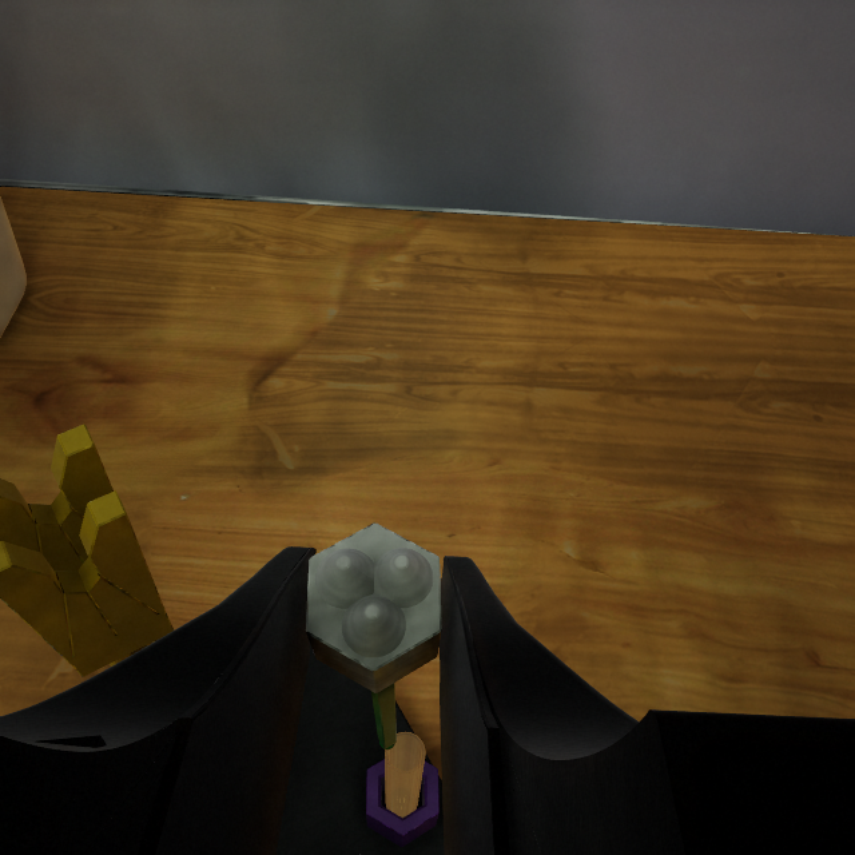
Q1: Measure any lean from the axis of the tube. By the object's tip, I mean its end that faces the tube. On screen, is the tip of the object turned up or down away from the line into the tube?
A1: up
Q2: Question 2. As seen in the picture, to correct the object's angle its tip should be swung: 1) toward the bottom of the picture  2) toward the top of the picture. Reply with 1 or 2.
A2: 1
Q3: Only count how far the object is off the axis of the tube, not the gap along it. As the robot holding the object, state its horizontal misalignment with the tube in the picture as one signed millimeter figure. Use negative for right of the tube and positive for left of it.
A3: +5.4 mm
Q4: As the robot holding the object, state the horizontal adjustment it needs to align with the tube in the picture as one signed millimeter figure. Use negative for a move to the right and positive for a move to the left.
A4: -5.4 mm
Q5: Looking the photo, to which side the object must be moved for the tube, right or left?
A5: Right
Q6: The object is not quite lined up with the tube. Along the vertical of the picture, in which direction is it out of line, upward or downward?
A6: Downward
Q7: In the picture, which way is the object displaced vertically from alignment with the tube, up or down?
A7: Down
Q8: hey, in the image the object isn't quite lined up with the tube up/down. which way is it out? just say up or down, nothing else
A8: down
